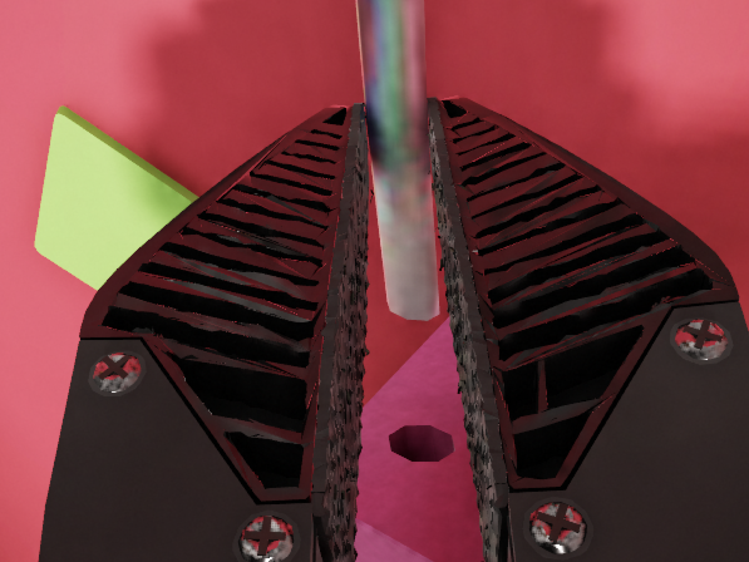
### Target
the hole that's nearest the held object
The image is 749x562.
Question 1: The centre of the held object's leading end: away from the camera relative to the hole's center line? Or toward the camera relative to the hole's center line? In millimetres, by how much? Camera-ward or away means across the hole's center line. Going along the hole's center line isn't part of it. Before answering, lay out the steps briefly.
Leading end at (413, 307), hole at (421, 443)
Gap along the axis ≈ 27.4 mm
Pushed straight in, it lands at (430, 419)
Its miss has a component of 21.8 px away from the camera
Scale that way ≈ 4.2 px/mm
Offset = 21.8 / 4.2 = 5.2 mm
=> away, 5.2 mm

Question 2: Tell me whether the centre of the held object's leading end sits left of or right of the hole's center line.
right

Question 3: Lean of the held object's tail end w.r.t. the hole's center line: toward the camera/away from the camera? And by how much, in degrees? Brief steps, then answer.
If it were straight, the held object would be seen about 49° from end-on
It's seen about 41° from end-on
Its tail end leans 49 - 41 = 8° toward the camera, so its leading end points away from the camera
=> toward, 8°

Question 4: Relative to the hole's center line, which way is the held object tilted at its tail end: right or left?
right

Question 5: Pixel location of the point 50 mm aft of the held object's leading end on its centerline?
(395, 56)

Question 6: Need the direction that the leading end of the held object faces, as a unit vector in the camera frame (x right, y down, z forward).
[0.09, 0.70, 0.71]

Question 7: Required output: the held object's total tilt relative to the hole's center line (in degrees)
8°
